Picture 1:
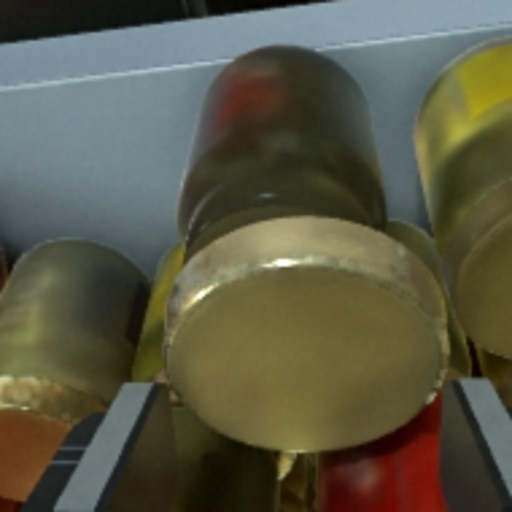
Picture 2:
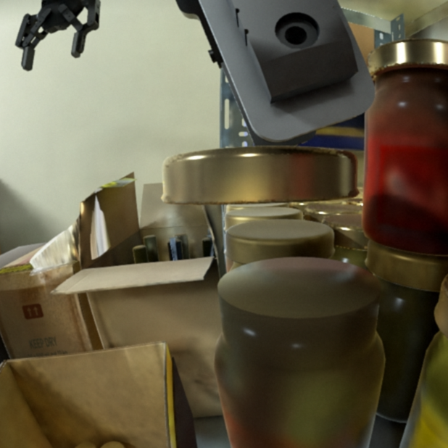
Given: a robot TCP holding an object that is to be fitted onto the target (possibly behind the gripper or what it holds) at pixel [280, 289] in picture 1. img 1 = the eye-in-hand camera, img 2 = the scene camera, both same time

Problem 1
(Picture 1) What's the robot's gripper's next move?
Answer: Move the object 5 mm to the left and 10 mm away from the viewer. Then guide it straight on.
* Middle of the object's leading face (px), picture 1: (305, 330)
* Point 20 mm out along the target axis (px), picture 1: (277, 356)
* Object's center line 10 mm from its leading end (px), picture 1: (305, 370)
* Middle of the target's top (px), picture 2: (299, 280)
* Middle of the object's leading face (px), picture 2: (260, 193)
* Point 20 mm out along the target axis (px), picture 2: (299, 204)
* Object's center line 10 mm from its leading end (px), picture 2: (259, 155)
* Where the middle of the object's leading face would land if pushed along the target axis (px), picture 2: (262, 274)
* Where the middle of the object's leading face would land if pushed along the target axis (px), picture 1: (305, 254)
